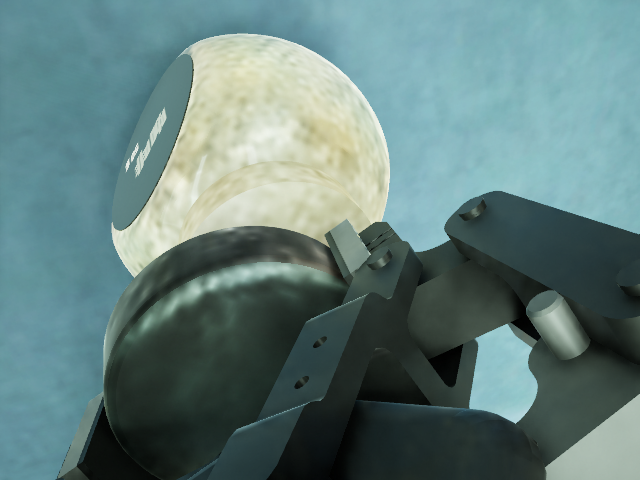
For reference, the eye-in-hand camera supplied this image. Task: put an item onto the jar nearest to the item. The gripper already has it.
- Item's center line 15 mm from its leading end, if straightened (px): (254, 387)
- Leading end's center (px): (243, 346)
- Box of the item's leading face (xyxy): [103, 225, 371, 450]
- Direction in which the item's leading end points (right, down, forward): [-0.25, -0.45, 0.86]
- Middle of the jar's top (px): (282, 273)
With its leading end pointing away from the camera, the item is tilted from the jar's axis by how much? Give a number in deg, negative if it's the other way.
3.6
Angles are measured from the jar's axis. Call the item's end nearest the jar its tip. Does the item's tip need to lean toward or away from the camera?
It needs to lean toward the camera.
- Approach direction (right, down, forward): [-0.25, -0.50, 0.83]
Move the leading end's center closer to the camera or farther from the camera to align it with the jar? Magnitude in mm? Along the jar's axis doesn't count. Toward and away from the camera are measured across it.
Closer, 1.5 mm
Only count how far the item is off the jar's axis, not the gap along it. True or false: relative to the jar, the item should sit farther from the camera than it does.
False
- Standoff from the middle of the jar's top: 21.6 mm
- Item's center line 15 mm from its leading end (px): (253, 384)
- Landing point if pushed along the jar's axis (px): (229, 295)
